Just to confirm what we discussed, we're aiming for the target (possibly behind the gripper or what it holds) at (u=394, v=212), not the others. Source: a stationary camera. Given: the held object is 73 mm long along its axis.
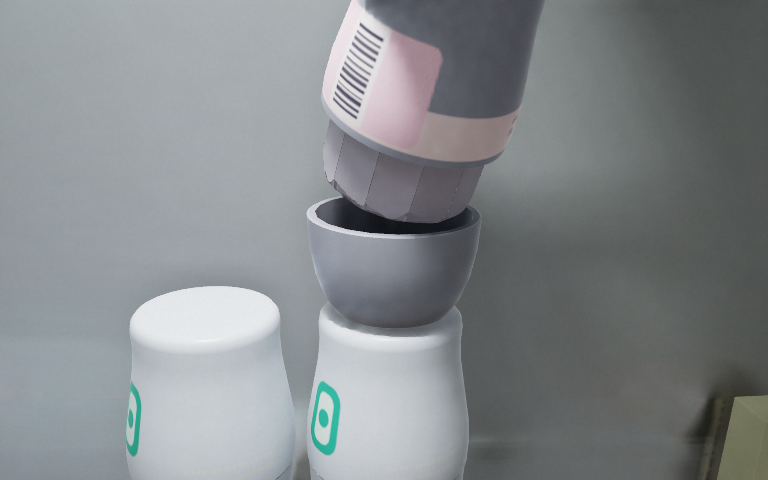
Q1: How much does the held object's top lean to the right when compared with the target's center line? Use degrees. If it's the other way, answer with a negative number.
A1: 13
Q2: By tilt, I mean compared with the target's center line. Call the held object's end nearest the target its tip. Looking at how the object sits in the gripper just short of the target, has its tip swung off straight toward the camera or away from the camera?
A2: Its tip has swung 20° away from the camera.
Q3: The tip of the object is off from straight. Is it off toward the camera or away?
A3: away
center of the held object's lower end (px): (395, 177)
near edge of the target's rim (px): (393, 234)
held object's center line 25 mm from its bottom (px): (418, 104)
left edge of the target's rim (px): (315, 210)
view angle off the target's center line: 75°
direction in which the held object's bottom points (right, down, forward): [-0.24, 0.77, 0.58]
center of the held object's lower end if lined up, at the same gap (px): (395, 177)
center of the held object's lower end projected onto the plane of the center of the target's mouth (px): (395, 212)
